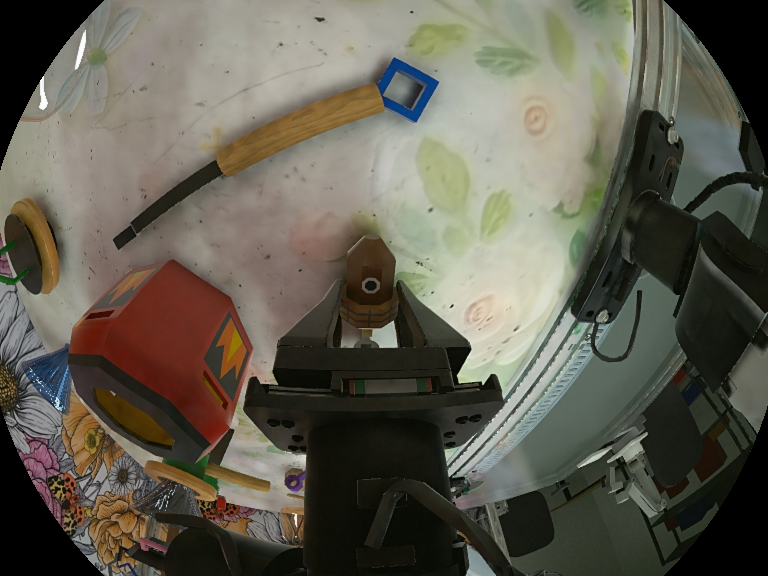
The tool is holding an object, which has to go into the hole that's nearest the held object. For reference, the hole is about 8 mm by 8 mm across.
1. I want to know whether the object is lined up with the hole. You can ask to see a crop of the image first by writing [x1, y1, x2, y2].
[300, 280, 400, 380]
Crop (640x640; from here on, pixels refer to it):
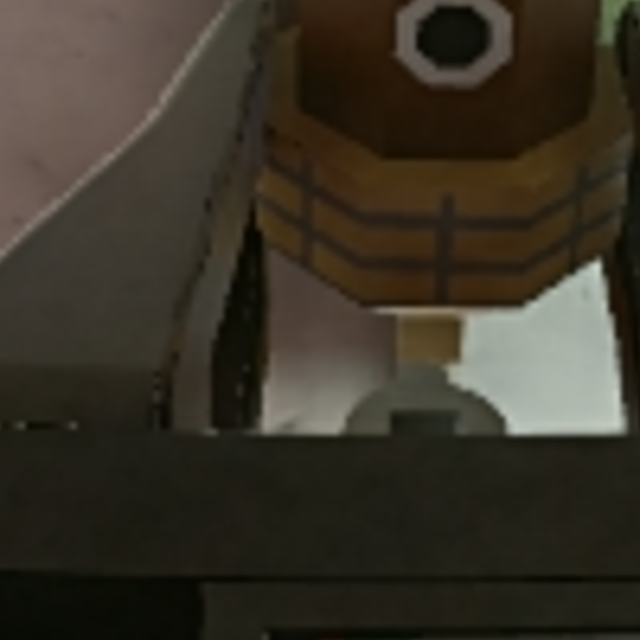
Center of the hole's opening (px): (426, 436)
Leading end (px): (429, 343)
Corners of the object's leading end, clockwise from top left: (396, 322), (460, 323), (462, 364), (396, 363)
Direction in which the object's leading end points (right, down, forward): [-0.07, 0.87, 0.49]
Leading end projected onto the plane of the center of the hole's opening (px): (426, 402)
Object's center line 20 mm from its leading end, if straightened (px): (434, 195)
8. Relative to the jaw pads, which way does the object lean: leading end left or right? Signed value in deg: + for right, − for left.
-1
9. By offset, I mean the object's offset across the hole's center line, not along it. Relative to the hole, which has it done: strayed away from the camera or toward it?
away
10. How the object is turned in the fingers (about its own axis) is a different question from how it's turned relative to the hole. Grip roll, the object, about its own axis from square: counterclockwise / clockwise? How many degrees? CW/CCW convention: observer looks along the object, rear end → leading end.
Can't tell exactly from this view: somewhere between 8° clockwise and 26° counterclockwise. I'd look again from closer, or from another side.
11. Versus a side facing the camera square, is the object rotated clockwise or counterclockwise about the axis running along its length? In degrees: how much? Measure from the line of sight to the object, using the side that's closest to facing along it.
Hard to tell from this view: somewhere between 19° clockwise and 15° counterclockwise. I'd look again from closer, or from another side.
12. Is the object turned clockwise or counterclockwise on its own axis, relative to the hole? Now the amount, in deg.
Hard to tell from this view: probably between 28° clockwise and 6° counterclockwise. I'd look again from closer, or from another side.
